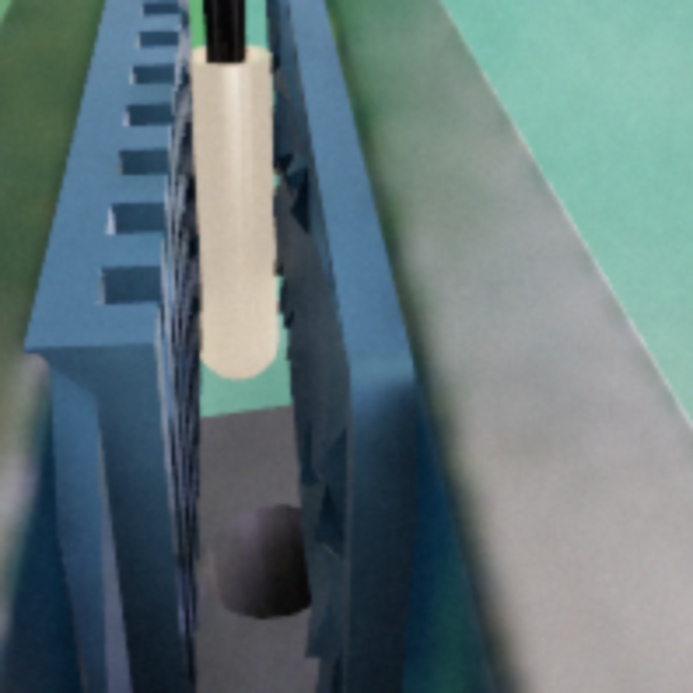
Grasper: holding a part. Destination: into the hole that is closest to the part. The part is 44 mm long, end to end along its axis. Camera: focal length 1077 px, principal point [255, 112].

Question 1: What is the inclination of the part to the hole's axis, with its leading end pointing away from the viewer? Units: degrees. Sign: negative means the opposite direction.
-4
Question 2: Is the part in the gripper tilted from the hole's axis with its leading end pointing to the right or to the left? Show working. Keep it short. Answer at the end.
Leading end at [238, 364]
20 mm back along its center line: [228, 99]
If it were straight, that would be at [194, 109]
The difference has a component of 35.2 px to the right
At about 15.21 px/mm, that's 35.2 / 15.21 = 2.3 mm
Its rear end leans asin(2.3 / 20) = 7° that way, so its leading end points to the left
Answer: Left
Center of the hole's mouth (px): [273, 558]
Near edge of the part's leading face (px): [242, 386]
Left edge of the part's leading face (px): [199, 368]
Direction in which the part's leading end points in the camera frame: [0.03, 0.95, 0.30]
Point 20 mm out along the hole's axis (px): [237, 347]
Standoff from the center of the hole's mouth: 19.2 mm
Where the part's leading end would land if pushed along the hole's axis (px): [274, 567]
